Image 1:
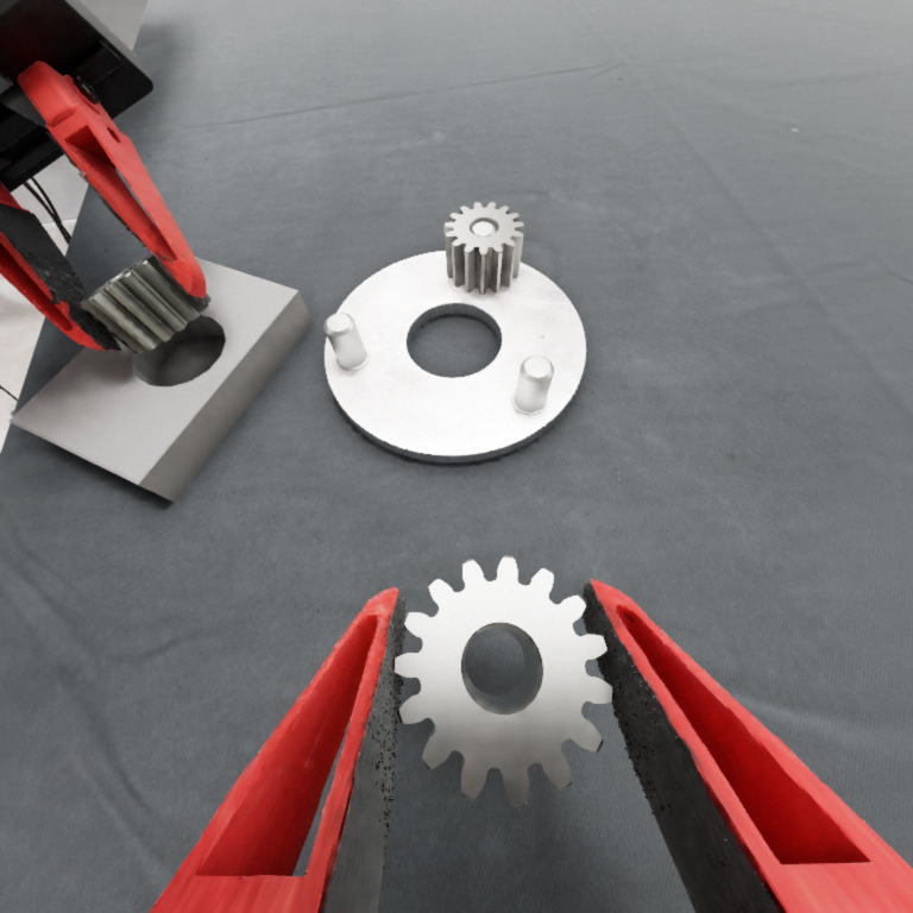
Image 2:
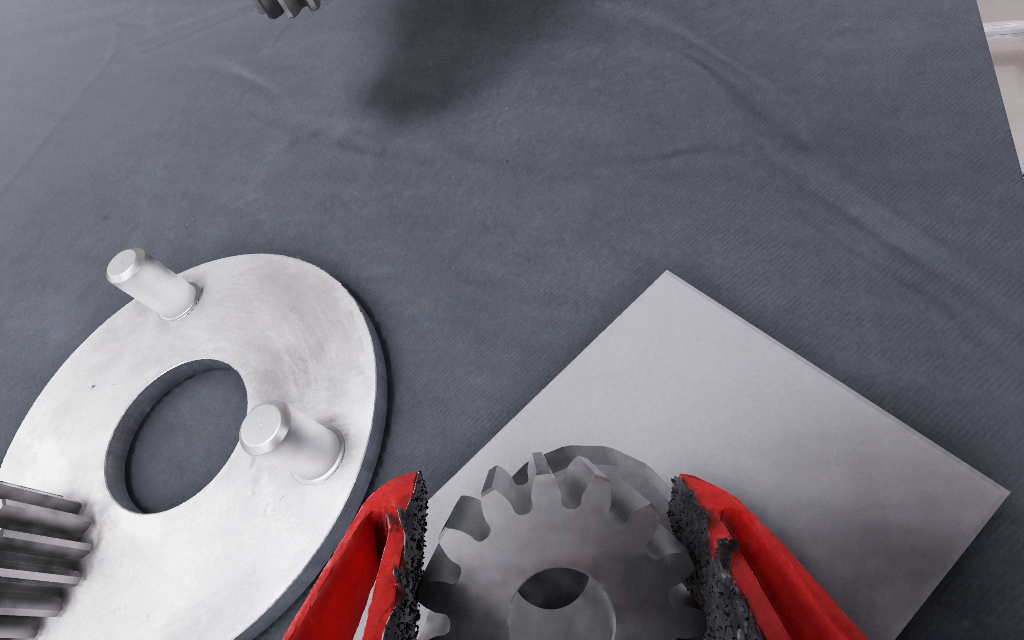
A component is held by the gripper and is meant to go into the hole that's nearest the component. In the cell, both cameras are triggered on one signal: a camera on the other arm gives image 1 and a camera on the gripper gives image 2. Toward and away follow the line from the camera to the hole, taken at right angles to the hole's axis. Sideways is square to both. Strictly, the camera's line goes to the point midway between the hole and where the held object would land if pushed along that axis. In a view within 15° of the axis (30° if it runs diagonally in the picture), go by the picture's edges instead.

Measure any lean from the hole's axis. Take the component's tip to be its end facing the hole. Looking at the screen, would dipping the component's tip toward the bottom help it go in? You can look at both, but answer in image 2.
Yes
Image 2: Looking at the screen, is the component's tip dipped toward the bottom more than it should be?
No
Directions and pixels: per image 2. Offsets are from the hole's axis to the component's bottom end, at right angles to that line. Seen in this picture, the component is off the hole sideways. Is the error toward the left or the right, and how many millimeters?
Toward the left, 5.0 mm
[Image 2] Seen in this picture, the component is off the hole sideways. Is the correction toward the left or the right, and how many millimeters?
Toward the right, 5.0 mm
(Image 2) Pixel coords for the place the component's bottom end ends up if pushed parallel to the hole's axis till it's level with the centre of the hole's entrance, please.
[559, 572]
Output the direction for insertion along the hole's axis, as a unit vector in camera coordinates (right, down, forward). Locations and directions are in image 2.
[0.25, 0.49, 0.83]
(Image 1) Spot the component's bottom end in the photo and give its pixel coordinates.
[174, 325]
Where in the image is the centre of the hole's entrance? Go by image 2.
[583, 552]
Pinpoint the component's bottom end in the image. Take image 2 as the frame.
[550, 566]
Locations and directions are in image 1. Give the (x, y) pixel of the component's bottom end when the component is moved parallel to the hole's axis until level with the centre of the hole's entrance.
[188, 340]
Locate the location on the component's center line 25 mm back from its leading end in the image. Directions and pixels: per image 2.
[560, 621]
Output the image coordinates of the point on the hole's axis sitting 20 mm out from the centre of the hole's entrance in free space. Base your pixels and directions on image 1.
[149, 318]
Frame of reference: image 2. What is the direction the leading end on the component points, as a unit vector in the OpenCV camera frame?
[0.01, 0.13, 0.99]
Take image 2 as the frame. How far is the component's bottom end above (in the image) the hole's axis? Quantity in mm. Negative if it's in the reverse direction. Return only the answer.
-3.7
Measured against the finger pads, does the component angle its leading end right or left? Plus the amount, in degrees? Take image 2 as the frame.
Right, 1°
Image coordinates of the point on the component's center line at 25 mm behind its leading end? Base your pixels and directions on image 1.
[123, 276]
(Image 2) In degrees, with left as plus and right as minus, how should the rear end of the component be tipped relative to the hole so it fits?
+13°
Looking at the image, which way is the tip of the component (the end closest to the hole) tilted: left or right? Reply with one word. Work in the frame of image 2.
left
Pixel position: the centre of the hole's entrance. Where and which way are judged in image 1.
[179, 348]
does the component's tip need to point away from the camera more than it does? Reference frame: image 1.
yes
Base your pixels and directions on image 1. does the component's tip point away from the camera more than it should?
no
